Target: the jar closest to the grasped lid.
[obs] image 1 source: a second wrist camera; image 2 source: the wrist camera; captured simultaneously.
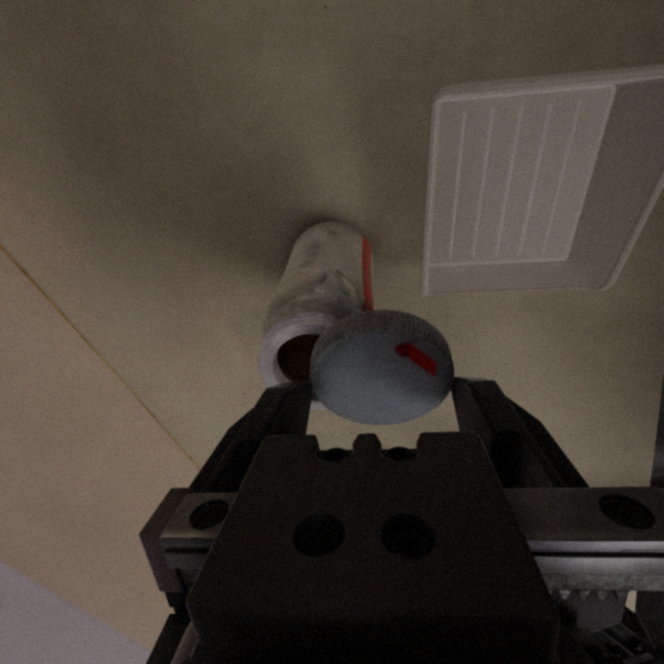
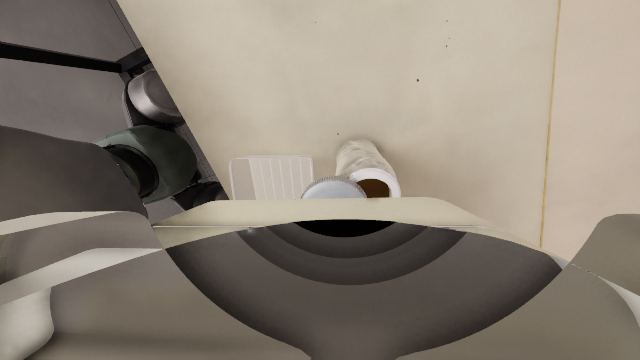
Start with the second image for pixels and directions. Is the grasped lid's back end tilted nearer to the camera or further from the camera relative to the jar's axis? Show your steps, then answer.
Leading end at [333, 208]
10 mm back along its center line: [333, 214]
If it were straight, that would be at [333, 216]
The difference has a component of 1.2 px nearer to the camera
At about 1.26 px/mm, that's 1.2 / 1.26 = 1.0 mm
Its back end leans asin(1.0 / 10) = 6° that way, so its leading end points further from the camera
Answer: nearer
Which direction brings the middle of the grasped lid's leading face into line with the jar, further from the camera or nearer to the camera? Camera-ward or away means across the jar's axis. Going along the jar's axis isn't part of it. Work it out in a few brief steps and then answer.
The second image: leading end at [333, 208], jar at [369, 200]
The first image: leading end at [379, 364], jar at [313, 371]
Let g be the gap along the axis, d the offset away from the second image's camera, and s the offset to the right in the second image
s ≈ -26.2 mm
In the second image it looks -0.4 mm out along the axis: 0.49 g + 0.86 d + 0.16 s = -0.4
In the first image it looks -6.4 mm out along the axis: 0.65 g - 0.71 d + 0.26 s = -6.4
Solving: g = 3.4 mm, d = 2.5 mm
Answer: nearer
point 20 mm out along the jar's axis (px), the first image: [306, 408]
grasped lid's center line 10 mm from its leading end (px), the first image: [380, 384]
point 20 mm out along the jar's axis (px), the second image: [373, 215]
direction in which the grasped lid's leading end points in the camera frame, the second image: [0.10, -0.29, 0.95]
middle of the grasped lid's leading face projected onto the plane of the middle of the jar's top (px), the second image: [333, 206]
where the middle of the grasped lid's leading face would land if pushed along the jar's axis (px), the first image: [379, 358]
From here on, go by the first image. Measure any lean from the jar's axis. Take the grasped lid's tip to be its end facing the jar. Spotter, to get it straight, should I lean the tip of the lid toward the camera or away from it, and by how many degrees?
Away from the camera, 5°
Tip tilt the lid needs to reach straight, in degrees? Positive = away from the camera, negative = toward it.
+5°
